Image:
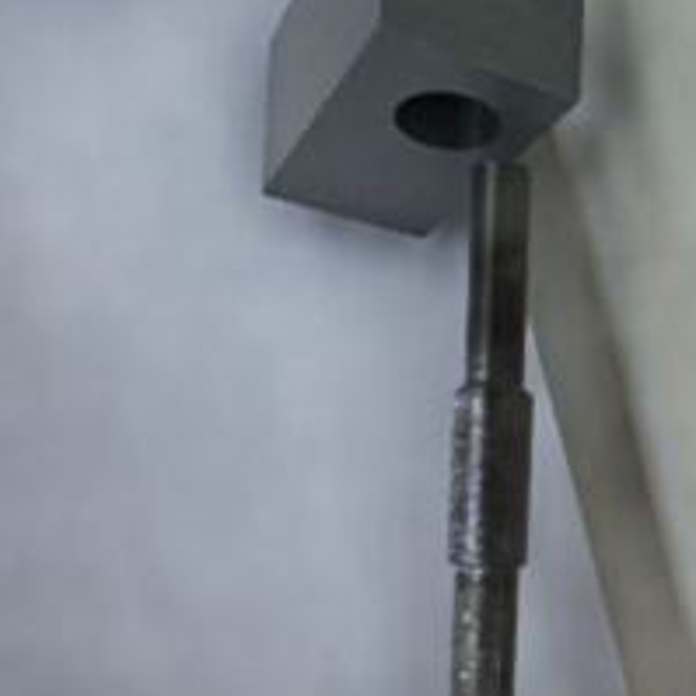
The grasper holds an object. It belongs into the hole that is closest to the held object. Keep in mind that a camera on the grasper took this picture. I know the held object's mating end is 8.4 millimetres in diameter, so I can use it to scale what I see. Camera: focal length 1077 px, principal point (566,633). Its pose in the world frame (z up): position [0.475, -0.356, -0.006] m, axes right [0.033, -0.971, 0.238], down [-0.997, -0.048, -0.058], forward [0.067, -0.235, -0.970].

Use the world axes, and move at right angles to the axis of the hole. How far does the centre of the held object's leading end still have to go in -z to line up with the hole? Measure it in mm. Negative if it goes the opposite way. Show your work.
Move right ≈ -7.4 mm, along [0.00, -0.99, 0.14]
Move away from the camera ≈ -5.9 mm, along [0.00, -0.14, -0.99]
z: -7.4 × 0.14 + -5.9 × -0.99 = 4.8 mm
Final answer: -4.8

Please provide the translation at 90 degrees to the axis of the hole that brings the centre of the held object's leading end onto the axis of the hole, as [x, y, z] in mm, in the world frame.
[0.0, 8.2, 4.9]

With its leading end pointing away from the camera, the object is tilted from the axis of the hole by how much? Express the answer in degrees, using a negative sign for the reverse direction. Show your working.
If it were straight, the object would be seen about 63° from end-on
It's seen about 72° from end-on
Its rear end leans 72 - 63 = 9° away from the camera, so its leading end points toward the camera
Final answer: -9

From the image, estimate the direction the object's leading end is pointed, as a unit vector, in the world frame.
[0.99, 0.02, 0.15]

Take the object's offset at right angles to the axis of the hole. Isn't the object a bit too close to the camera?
No

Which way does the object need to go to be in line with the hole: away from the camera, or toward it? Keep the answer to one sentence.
It needs to go toward the camera.

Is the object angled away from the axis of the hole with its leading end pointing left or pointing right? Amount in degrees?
0°

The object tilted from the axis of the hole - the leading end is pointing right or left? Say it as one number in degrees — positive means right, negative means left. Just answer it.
0

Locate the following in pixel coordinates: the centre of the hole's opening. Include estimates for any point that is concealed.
(448,122)

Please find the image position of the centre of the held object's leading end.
(502,170)

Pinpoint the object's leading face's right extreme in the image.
(533,173)

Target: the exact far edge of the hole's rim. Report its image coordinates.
(448,149)

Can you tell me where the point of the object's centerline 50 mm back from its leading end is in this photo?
(487,538)

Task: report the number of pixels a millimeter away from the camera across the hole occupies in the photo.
4.1

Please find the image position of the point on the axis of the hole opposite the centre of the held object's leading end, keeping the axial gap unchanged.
(447,143)
